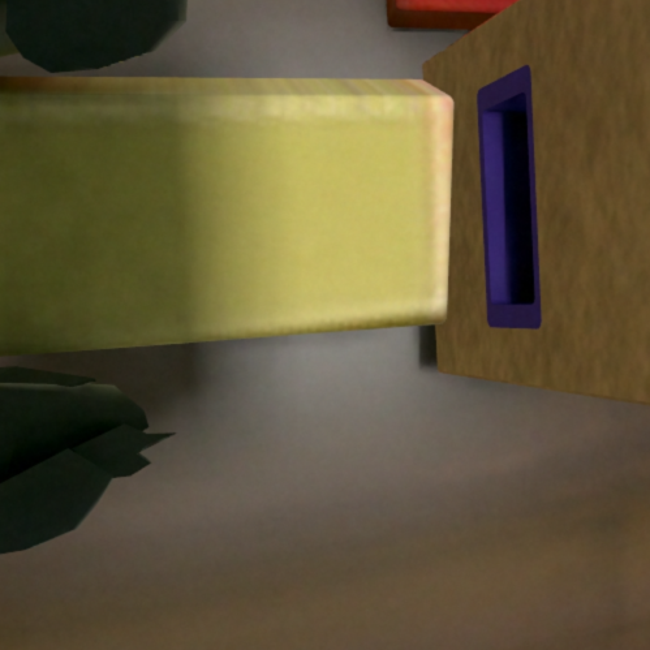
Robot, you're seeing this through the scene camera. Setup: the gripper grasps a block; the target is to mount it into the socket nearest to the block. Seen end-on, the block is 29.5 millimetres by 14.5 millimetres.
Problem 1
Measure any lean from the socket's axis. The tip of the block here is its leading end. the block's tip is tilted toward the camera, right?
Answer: yes

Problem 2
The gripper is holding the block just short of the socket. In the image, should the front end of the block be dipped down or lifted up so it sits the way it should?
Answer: down

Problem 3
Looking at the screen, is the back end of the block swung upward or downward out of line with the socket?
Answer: downward

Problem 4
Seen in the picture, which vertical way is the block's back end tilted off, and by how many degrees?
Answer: Down, 2°

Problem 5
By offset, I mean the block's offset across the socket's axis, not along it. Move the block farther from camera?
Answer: Yes

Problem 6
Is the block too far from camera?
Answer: No
